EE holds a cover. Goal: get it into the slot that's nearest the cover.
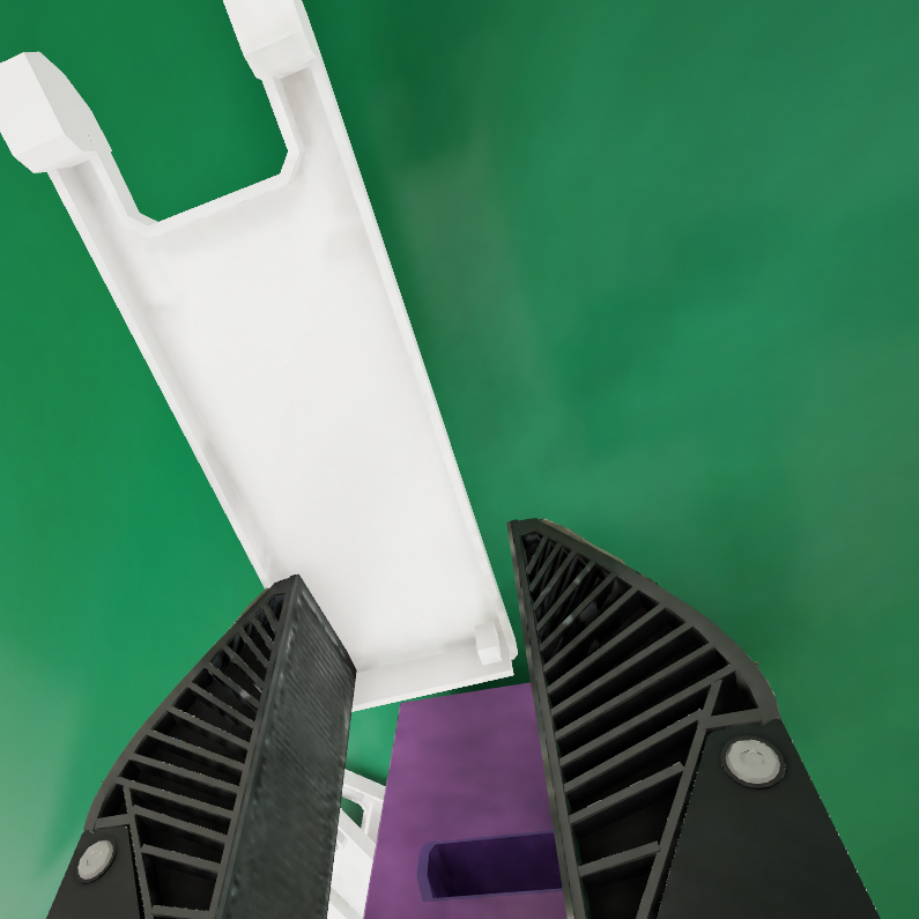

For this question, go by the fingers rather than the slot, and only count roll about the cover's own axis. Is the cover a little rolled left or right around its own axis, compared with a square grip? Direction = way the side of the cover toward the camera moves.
right
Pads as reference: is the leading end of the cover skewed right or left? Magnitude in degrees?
0 deg
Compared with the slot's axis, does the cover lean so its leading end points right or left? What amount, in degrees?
1 deg right
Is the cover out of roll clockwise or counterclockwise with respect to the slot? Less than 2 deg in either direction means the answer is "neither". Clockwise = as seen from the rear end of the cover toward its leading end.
counterclockwise
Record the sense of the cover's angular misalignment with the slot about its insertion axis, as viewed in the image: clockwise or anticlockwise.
anticlockwise
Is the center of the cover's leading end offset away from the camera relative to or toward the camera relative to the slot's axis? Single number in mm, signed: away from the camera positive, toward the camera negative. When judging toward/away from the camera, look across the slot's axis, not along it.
+14.6
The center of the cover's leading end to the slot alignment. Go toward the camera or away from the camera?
toward
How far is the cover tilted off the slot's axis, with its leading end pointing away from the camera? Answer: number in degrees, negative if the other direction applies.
+3
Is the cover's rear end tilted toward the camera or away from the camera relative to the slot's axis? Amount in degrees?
3 deg toward
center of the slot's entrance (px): (528, 861)
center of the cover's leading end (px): (419, 678)
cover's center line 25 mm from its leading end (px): (373, 570)
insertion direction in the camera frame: [0.31, 0.88, 0.37]
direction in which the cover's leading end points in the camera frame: [0.33, 0.85, 0.42]
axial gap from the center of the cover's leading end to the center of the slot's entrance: 35.9 mm
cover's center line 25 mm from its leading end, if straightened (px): (375, 565)
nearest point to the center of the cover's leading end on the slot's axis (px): (476, 716)
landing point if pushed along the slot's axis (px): (471, 813)
